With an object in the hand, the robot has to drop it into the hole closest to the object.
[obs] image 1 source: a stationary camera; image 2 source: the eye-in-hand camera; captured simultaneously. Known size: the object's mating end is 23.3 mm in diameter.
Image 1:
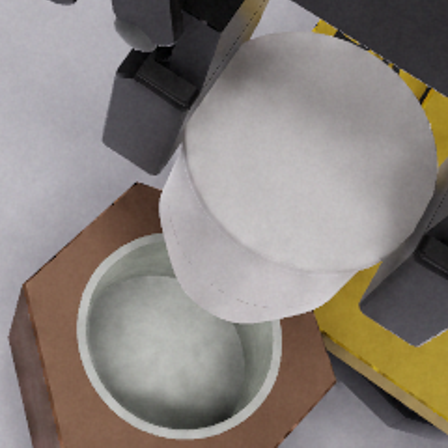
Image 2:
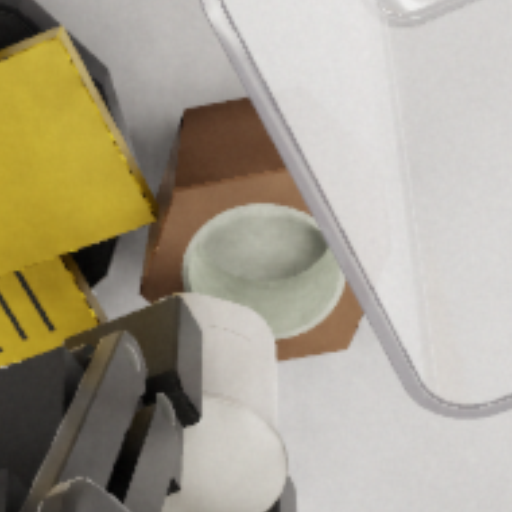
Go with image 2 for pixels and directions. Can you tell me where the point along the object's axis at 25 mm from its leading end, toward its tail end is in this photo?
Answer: (193, 465)

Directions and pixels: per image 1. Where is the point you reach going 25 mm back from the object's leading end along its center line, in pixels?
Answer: (309, 149)

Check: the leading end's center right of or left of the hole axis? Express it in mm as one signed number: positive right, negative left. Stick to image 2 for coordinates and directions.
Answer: -9.3

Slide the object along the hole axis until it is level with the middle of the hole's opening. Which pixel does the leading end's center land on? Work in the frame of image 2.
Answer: (204, 293)

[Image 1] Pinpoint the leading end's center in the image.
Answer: (254, 228)

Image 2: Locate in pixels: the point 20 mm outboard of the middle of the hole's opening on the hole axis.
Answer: (261, 350)

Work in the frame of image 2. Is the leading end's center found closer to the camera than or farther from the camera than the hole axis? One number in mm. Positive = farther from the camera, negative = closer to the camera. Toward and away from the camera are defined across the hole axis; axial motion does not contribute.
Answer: +4.3

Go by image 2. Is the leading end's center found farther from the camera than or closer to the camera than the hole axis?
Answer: Farther

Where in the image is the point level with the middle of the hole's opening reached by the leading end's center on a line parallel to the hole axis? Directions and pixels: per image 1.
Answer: (224, 269)

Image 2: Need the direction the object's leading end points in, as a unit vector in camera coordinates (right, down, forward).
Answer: [0.06, -0.43, 0.90]

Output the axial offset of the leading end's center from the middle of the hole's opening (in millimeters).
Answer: 16.4 mm

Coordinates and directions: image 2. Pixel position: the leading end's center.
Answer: (199, 354)

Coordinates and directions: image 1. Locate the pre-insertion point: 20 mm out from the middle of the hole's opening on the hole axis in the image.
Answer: (214, 286)

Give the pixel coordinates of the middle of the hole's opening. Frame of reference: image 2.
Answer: (263, 274)

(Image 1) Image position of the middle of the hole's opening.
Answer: (180, 331)
